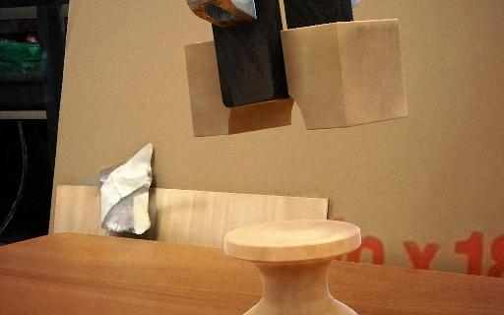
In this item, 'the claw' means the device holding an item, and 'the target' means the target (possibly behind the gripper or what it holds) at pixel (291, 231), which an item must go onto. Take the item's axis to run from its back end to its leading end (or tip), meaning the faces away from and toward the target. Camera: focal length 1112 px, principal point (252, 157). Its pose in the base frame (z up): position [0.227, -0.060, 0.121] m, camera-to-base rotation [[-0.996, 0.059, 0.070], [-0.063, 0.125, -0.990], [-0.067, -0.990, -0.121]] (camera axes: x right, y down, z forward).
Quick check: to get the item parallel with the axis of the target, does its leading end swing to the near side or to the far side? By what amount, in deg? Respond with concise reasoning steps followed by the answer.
If it were straight, the item would be seen about 84° from end-on
It's seen about 87° from end-on
Its back end leans 87 - 84 = 3° to the far side, so its leading end points to the near side
Final answer: 3 degrees to the far side
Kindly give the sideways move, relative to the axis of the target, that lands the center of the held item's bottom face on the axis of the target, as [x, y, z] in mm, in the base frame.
[3.5, 7.5, 0.0]
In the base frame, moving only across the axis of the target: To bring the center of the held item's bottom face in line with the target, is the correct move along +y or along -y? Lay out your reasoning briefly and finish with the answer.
Move right ≈ -3.7 mm, along [-1.00, -0.03, 0.00]
Move to the far side ≈ -7.3 mm, along [0.03, -1.00, 0.00]
y: -3.7 × -0.03 + -7.3 × -1.0 = 7.4 mm
Final answer: +y
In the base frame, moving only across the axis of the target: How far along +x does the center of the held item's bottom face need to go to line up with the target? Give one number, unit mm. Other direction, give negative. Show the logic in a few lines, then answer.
Move right ≈ -3.7 mm, along [-1.00, -0.03, 0.00]
Move to the far side ≈ -7.3 mm, along [0.03, -1.00, 0.00]
x: -3.7 × -1.0 + -7.3 × 0.03 = 3.5 mm
Final answer: +3.5
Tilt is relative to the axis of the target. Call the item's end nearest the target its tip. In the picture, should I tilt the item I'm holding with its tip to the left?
Yes
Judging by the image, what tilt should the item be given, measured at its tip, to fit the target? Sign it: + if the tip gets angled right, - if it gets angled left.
-2°
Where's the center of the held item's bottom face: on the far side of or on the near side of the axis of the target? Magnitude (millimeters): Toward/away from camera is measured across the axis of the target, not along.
7.3 mm to the far side
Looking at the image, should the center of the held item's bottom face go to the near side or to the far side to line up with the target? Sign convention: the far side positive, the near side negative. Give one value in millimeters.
-7.3
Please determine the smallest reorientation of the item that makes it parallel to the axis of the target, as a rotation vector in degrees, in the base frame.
[-3, -3, 0]
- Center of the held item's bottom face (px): (297, 127)
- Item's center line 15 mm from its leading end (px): (292, 77)
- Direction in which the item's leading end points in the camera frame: [0.11, 0.99, 0.07]
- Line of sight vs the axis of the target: 79 degrees
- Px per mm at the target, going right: 3.4
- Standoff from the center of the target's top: 30.3 mm
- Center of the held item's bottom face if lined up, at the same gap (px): (285, 130)
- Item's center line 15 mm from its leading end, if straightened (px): (294, 77)
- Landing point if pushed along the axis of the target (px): (303, 226)
